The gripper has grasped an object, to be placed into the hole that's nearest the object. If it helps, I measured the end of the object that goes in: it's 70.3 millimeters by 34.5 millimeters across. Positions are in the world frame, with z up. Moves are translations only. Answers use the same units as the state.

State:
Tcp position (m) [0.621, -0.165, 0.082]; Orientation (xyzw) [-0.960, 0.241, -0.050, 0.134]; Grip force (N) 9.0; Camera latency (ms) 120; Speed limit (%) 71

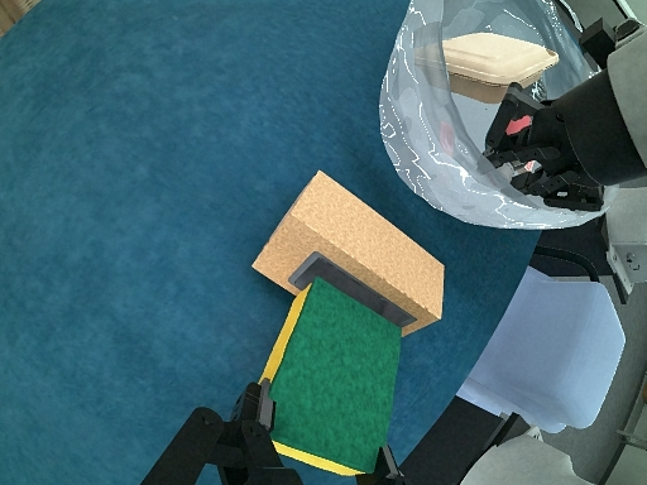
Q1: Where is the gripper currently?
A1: [0.621, -0.165, 0.082]
